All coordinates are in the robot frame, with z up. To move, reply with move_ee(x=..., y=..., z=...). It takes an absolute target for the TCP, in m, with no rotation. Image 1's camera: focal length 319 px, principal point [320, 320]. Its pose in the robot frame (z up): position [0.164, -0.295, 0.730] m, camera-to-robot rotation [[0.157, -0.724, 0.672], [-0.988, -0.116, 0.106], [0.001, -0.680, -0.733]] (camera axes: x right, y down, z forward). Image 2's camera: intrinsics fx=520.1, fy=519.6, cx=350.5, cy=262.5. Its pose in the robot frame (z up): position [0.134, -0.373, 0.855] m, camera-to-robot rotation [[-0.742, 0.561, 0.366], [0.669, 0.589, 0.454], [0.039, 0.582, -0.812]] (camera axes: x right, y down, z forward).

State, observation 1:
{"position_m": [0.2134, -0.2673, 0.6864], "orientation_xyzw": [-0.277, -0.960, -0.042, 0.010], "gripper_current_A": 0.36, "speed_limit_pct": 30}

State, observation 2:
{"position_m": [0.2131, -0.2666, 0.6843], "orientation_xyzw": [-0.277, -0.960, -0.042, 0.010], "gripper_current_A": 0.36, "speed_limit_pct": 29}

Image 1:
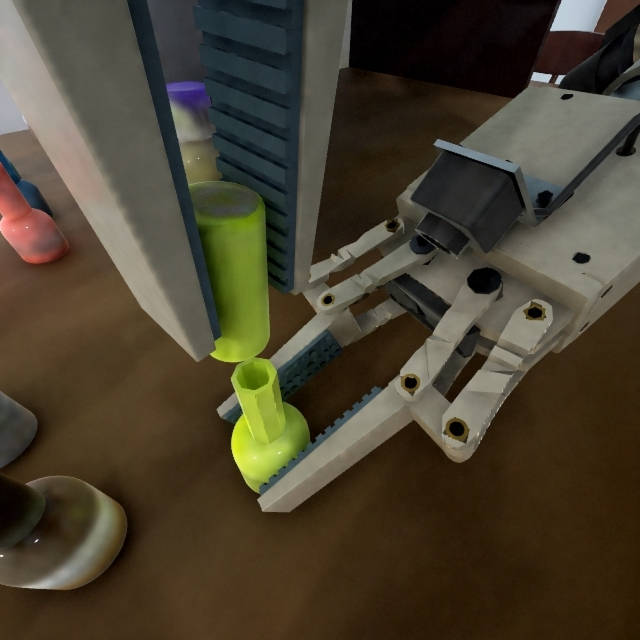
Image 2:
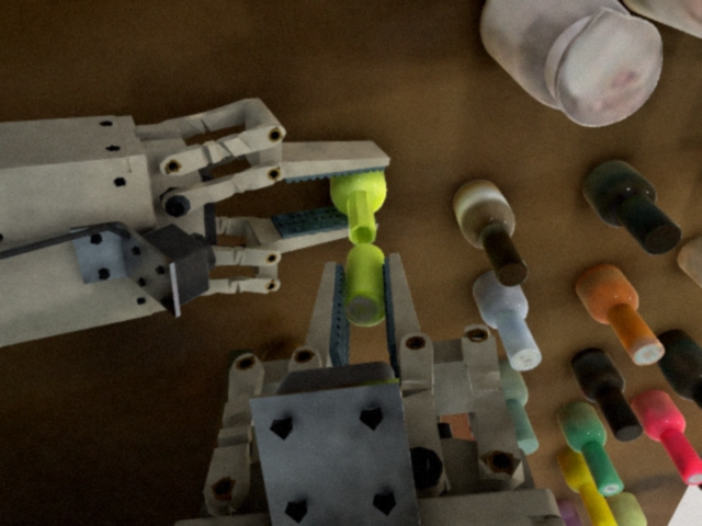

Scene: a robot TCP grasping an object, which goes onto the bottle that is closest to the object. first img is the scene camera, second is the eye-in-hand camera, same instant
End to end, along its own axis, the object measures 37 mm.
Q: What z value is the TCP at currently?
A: 0.6843

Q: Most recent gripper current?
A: 0.36 A

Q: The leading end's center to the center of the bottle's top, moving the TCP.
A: move_ee(x=0.2113, y=-0.2695, z=0.6701)

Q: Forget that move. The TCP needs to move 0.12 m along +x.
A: move_ee(x=0.3331, y=-0.2666, z=0.6843)

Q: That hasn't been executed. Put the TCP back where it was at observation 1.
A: move_ee(x=0.2134, y=-0.2673, z=0.6864)
